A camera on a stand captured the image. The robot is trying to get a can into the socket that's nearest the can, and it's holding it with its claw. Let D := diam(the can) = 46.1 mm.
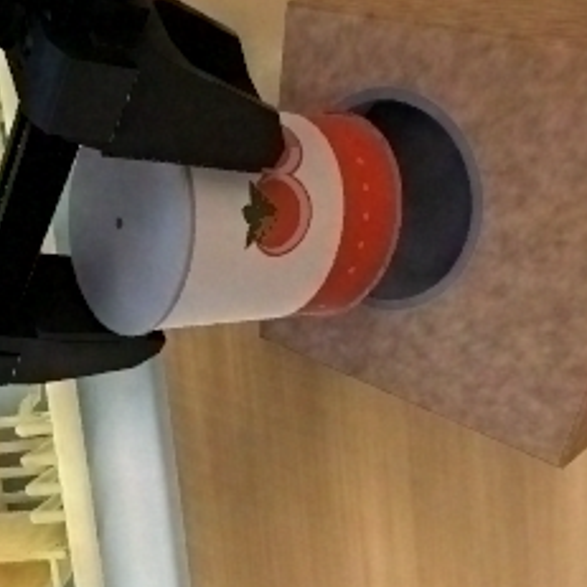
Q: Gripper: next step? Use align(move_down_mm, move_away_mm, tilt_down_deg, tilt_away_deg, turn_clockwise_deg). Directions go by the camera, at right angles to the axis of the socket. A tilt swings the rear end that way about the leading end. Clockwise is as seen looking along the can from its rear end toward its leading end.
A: align(3.2, -5.1, 17, -1, 0)
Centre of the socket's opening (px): (381, 205)
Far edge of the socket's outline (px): (311, 239)
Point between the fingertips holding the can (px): (198, 222)
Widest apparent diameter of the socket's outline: 201 px
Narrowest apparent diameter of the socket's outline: 167 px
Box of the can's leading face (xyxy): [261, 112, 402, 316]
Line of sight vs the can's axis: 45 deg
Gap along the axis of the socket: 14 mm
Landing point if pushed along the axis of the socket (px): (360, 201)
